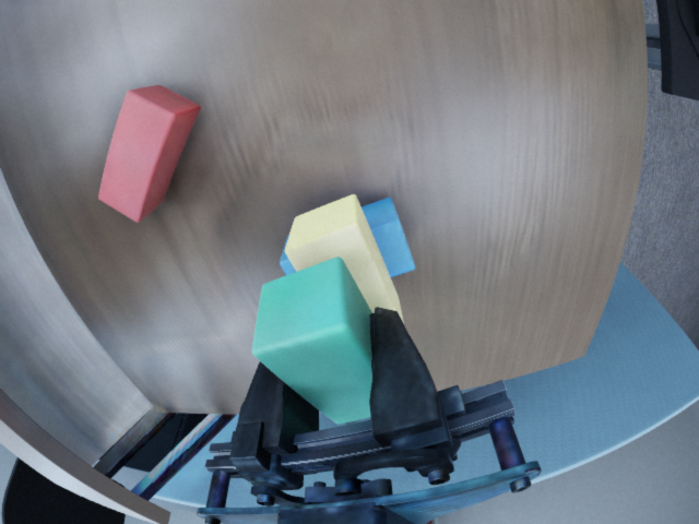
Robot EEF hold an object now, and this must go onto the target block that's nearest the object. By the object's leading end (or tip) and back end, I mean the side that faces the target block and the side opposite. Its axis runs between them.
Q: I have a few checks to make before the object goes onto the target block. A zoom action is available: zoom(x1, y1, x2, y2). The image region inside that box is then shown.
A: zoom(150, 120, 450, 420)
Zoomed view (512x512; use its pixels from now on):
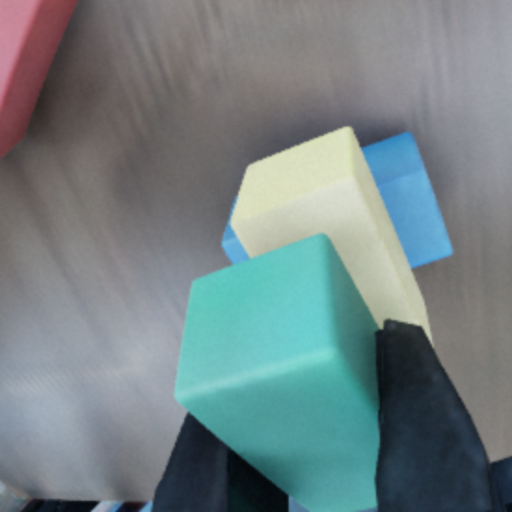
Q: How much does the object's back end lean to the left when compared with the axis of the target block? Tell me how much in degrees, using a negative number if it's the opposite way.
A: -4
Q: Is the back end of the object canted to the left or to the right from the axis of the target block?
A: right
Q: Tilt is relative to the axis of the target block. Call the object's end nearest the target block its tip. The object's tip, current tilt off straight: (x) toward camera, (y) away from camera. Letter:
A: x
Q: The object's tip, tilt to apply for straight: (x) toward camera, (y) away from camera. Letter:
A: y
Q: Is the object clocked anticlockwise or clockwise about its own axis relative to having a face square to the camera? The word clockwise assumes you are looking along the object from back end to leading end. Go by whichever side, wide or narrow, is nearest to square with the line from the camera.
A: anticlockwise
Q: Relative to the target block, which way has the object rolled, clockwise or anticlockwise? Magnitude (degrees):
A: 0°
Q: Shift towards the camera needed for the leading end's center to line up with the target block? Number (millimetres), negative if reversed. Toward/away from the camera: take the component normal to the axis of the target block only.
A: 5
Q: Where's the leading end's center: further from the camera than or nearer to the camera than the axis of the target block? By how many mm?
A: 5 mm further
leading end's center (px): (317,344)
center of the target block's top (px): (344,306)
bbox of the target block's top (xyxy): [225, 174, 440, 401]
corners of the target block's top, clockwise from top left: (225,223), (355,174), (440,371), (336,401)
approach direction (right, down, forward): [-0.01, -0.55, 0.84]
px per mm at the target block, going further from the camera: 3.3
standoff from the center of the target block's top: 8 mm
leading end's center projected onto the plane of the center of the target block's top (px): (318,322)
